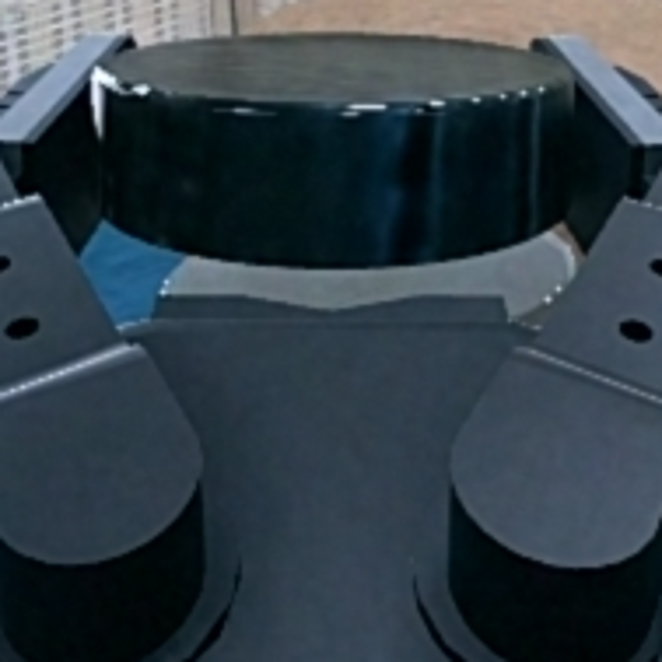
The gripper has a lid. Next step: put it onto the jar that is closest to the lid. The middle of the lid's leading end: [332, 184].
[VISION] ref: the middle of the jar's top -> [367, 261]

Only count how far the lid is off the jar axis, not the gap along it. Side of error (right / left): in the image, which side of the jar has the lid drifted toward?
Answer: Left

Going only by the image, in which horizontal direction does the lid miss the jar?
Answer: Leftward

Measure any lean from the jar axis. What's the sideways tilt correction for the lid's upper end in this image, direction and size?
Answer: Left, 5°

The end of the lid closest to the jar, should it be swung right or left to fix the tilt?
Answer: It should be swung right.

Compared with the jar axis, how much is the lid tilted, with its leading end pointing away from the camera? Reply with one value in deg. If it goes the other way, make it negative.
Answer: 1

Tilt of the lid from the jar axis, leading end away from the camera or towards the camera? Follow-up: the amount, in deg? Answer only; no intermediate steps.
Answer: Away, 1°

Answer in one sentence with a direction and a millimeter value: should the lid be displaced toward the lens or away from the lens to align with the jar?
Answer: It should be displaced 2.9 mm away from the lens.

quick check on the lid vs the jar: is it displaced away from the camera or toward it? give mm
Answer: toward the camera, 2.9 mm
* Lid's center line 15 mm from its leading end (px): [333, 76]
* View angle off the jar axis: 71°
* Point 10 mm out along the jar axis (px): [360, 190]
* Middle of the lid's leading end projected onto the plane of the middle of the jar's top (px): [340, 270]
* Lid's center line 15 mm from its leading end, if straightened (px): [323, 76]
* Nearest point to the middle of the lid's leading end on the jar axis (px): [359, 177]
